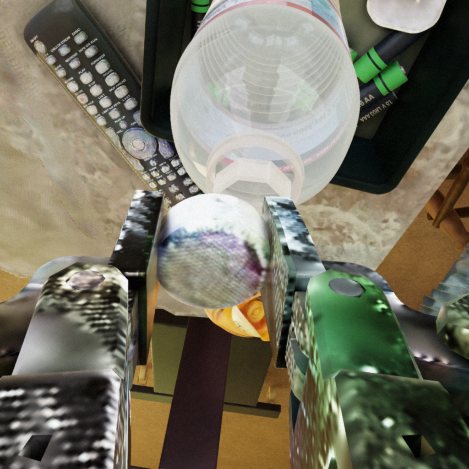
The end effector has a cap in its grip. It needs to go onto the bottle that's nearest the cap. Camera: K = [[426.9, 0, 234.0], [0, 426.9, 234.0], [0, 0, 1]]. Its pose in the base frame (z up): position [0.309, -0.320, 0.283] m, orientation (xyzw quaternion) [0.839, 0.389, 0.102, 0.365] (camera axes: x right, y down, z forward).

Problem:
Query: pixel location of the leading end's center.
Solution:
x=213, y=241

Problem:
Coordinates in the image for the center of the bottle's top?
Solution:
x=250, y=208

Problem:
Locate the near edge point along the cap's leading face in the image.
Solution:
x=219, y=192

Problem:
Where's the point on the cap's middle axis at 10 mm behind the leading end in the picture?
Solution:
x=213, y=268

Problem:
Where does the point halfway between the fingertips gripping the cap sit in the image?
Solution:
x=213, y=233

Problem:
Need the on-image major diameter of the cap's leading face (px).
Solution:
112

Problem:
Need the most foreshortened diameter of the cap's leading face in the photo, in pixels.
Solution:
90

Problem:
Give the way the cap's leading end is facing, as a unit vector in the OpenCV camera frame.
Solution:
[-0.04, -0.59, 0.81]

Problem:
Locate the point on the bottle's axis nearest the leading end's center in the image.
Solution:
x=245, y=245

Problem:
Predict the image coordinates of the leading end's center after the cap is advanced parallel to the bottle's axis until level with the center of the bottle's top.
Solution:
x=221, y=204

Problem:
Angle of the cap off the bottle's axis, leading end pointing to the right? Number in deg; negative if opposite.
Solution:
-7.4

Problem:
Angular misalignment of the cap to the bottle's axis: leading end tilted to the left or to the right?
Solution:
Left

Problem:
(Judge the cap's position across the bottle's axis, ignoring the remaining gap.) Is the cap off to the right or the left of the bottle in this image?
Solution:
The left

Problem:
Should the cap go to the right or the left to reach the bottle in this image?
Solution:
The right

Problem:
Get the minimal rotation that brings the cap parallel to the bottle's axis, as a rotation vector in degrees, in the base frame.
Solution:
[12, 0, 0]

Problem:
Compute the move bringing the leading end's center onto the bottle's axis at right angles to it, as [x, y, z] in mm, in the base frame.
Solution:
[5.6, 5.3, 0.0]

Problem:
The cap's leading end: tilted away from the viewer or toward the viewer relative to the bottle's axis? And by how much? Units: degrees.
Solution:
9.3 deg away

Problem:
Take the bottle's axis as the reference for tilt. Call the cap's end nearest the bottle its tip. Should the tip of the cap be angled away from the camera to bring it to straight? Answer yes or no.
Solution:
no

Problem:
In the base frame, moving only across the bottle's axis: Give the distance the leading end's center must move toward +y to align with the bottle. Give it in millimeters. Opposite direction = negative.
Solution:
5

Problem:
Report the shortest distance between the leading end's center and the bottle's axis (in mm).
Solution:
8
